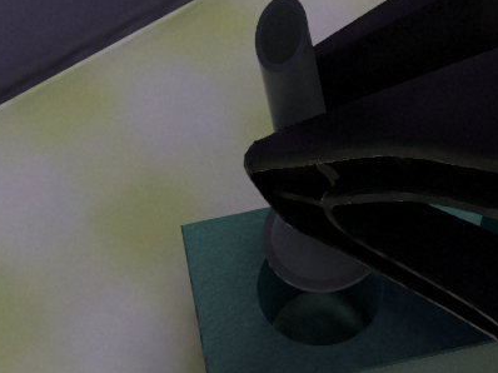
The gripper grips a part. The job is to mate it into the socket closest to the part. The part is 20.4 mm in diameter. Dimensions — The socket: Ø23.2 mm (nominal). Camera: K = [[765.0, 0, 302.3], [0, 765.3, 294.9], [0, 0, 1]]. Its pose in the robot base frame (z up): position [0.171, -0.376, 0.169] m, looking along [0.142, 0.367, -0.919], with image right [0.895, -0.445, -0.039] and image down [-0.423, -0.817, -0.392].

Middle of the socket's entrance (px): (320, 285)
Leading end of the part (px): (324, 235)
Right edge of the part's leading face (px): (387, 230)
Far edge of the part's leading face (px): (322, 182)
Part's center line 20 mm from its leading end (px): (309, 166)
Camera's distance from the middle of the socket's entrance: 14.0 cm
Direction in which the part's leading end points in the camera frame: [0.13, 0.41, 0.90]
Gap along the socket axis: 16.9 mm
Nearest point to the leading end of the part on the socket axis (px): (318, 243)
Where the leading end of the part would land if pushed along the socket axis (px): (325, 278)
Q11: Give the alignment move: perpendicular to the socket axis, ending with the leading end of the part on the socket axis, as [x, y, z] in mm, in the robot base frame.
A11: [-1.5, -0.8, 0.0]
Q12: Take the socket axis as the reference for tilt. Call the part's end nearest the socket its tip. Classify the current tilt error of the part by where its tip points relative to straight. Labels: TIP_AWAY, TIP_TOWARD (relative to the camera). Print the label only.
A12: TIP_TOWARD
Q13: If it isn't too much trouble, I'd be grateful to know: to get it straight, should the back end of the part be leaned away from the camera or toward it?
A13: Toward
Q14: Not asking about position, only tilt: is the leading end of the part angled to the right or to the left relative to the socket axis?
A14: Right
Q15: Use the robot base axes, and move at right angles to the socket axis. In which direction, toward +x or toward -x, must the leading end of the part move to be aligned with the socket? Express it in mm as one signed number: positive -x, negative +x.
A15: 1.5
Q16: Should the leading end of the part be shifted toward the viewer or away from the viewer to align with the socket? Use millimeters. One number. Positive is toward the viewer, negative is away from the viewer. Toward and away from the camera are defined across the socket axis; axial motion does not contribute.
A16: 1.4
